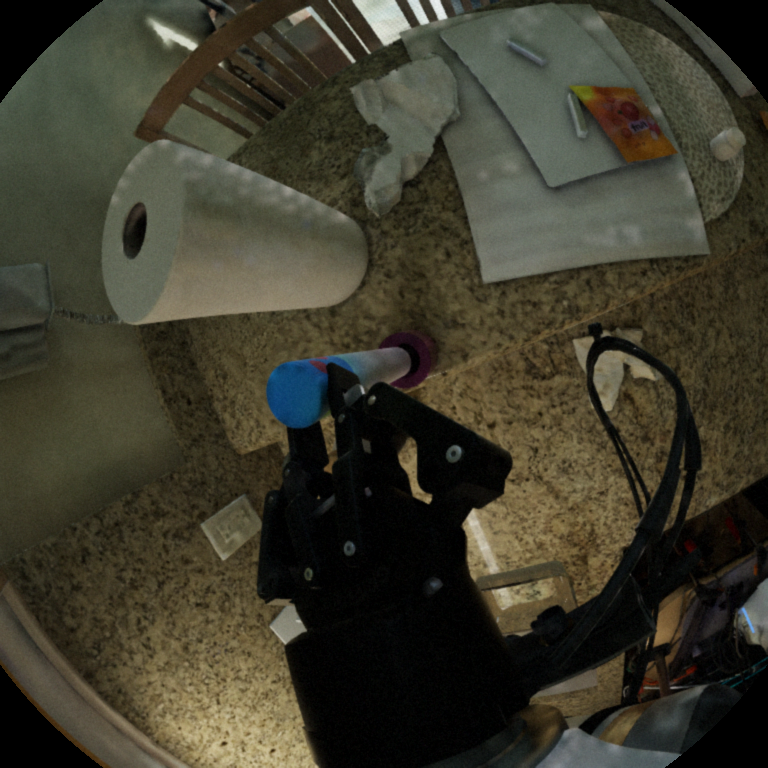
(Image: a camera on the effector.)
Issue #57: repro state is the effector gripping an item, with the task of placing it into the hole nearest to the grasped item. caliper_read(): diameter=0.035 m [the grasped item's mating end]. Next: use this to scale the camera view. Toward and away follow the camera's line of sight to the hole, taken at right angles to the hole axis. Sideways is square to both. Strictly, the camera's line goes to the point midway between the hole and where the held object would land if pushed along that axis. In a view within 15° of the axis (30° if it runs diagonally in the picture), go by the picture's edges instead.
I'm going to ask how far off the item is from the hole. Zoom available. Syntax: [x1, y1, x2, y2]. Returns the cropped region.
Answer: [330, 320, 440, 430]
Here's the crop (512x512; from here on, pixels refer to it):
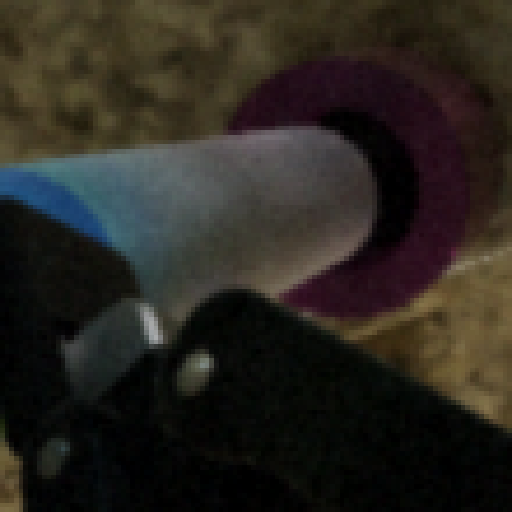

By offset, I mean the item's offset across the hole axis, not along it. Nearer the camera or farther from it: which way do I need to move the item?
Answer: Nearer the camera.

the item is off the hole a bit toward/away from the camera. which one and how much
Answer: away, 5.8 mm

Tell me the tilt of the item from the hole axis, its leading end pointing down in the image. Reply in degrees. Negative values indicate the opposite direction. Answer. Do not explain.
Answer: 2

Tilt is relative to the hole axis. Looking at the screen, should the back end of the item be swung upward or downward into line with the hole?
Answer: downward

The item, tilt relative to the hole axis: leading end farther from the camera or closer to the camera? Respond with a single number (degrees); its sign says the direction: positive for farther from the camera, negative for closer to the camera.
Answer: 5

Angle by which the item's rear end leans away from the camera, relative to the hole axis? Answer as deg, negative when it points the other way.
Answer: -5

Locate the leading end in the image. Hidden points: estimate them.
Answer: (309, 197)

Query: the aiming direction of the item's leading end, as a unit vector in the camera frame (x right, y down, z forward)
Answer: [0.28, -0.15, 0.95]

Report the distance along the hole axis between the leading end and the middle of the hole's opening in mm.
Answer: Unclear at this size: roughly 0 to 18 mm. A closer look would help.

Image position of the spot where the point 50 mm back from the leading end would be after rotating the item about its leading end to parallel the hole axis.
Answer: (237, 235)

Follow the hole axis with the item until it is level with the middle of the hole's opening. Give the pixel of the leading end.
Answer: (315, 194)
